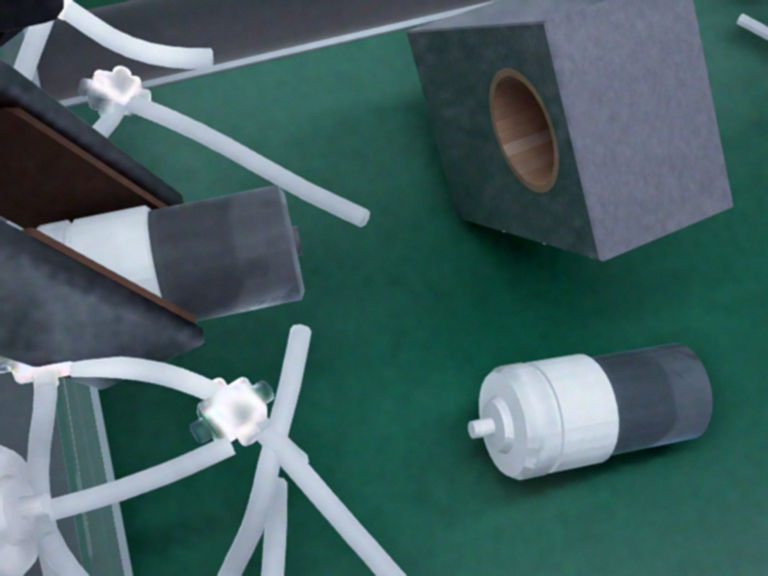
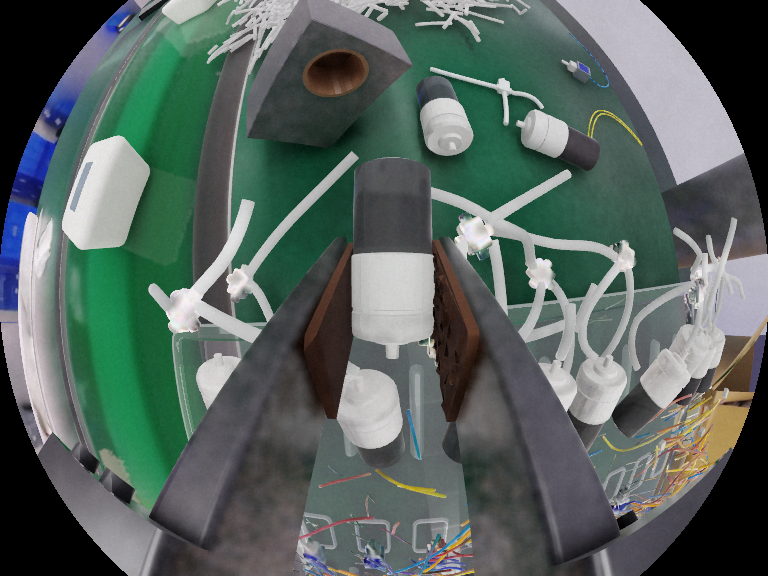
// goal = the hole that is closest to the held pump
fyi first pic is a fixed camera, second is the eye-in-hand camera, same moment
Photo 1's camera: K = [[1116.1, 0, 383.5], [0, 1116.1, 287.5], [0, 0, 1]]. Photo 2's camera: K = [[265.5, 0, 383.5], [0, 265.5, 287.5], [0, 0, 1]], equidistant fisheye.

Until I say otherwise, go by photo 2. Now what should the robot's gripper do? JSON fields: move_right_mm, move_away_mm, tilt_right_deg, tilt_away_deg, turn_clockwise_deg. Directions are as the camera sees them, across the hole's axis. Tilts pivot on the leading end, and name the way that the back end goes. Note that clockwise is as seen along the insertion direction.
{"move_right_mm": -10.1, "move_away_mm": 5.6, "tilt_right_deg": 15, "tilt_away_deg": -6, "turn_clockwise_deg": 0}
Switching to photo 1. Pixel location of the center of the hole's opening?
[522, 131]
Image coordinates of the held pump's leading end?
[300, 240]
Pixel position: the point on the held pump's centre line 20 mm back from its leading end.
[205, 259]
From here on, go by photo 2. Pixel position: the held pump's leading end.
[392, 167]
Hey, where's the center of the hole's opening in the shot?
[336, 74]
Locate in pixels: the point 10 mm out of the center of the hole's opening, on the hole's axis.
[339, 87]
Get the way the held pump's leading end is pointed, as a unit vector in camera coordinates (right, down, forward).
[0.00, -1.00, -0.05]
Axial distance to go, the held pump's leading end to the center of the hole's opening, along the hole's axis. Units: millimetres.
61 mm
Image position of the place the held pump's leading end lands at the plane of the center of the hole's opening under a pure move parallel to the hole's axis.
[355, 59]
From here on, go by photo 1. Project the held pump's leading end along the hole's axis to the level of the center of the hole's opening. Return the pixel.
[549, 145]
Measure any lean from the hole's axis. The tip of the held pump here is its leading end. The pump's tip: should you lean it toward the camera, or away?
away
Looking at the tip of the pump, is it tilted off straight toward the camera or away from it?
Toward
